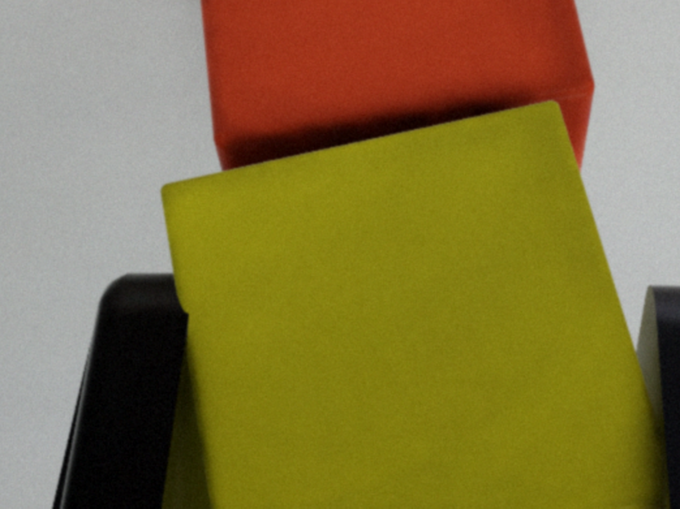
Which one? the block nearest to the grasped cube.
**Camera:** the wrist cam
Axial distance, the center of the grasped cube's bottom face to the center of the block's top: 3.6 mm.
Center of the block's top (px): [412, 201]
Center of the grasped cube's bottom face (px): [370, 223]
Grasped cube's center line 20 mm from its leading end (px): [427, 467]
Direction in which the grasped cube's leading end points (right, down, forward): [-0.24, -0.83, 0.50]
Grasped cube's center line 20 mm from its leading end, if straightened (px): [411, 470]
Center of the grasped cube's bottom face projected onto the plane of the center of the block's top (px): [364, 183]

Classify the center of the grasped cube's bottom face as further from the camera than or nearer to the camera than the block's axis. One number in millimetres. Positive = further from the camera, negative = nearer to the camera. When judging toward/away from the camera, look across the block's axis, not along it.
-5

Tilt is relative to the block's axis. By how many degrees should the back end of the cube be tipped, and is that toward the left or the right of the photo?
3°, toward the left.

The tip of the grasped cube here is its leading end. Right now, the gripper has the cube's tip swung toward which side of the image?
Left

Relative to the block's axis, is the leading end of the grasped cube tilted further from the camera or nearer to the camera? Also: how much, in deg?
0°

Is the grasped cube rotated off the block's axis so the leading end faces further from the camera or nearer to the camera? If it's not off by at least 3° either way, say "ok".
ok

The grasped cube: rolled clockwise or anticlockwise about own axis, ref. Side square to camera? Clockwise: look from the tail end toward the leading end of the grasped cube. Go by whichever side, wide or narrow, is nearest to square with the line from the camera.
Clockwise
